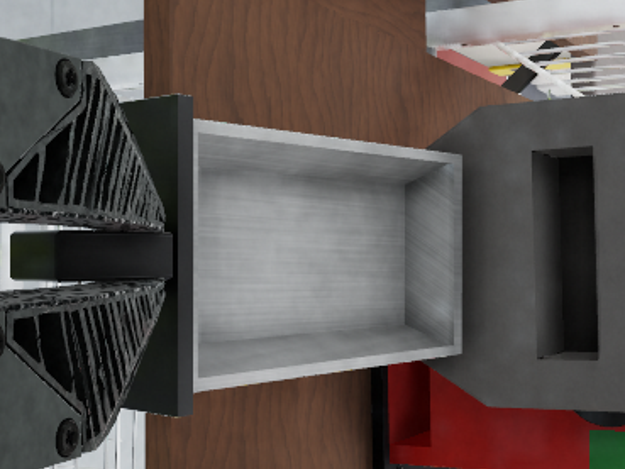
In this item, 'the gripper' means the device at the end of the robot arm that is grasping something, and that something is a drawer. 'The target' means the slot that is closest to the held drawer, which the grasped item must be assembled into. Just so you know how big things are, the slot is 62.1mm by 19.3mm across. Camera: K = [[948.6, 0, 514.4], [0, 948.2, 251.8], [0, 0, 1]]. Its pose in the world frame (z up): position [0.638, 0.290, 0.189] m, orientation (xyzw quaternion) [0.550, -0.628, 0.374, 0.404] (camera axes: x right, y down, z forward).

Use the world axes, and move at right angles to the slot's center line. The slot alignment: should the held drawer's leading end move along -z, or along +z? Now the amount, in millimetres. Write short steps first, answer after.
Move down in the image ≈ 0.3 mm, along [-0.99, 0.11, -0.02]
Move farther from the camera ≈ -39.1 mm, along [0.02, 0.00, -1.00]
z: 0.3 × -0.02 + -39.1 × -1.0 = 39.1 mm
Final answer: 39.1 mm +z
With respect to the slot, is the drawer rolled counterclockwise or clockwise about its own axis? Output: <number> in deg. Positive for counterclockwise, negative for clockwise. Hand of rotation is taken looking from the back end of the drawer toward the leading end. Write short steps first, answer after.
Across its leading end, its midline runs from (440, 352) to (440, 156)
Matched to the slot, that would run from (442, 352) to (438, 156)
So it's rolled about 2° clockwise
Final answer: -2
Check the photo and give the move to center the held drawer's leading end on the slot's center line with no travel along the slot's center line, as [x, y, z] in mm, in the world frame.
[-0.9, 0.1, 39.1]
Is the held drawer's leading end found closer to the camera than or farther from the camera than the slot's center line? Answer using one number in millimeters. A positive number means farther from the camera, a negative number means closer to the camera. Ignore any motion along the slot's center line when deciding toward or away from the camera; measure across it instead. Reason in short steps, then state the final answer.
Leading end at (440, 254), slot at (564, 254)
Gap along the axis ≈ 3.8 mm
Pushed straight in, it lands at (445, 254)
Its miss has a component of 118.5 px farther from the camera
Scale that way ≈ 3.03 px/mm
Offset = 118.5 / 3.03 = 39.1 mm
Final answer: 39.1
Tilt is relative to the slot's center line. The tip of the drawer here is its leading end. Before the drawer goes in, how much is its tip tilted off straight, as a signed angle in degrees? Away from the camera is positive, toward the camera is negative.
-12°
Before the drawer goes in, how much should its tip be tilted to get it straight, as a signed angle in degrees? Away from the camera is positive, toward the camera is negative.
+12°
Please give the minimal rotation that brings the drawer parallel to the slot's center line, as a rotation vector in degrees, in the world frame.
[12, -1, 0]
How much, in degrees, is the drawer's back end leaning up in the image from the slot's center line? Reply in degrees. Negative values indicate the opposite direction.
0
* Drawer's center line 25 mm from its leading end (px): (384, 254)
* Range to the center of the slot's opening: 27.9 cm
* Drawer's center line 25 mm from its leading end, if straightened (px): (398, 254)
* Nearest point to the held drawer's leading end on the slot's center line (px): (560, 254)
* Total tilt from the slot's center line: 12°
